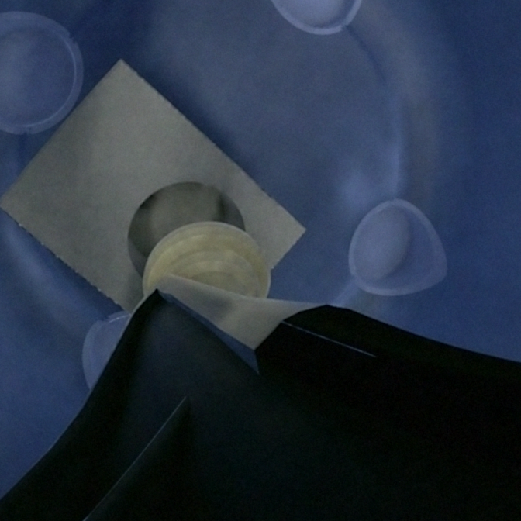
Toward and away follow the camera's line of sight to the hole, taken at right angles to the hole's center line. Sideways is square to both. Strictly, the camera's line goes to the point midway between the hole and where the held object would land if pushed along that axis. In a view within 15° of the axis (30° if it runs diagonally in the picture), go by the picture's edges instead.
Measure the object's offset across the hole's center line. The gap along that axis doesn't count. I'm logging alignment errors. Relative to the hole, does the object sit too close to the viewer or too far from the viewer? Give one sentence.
It sits too far from the viewer.

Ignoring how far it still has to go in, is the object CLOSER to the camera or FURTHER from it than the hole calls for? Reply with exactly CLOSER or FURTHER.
FURTHER

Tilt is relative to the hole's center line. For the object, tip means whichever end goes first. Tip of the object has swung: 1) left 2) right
2

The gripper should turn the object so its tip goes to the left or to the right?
So the tip goes to the left.

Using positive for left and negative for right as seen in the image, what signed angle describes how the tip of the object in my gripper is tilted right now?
-8°

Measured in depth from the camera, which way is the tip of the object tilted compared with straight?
Toward the camera

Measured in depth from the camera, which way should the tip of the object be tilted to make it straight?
Away from the camera
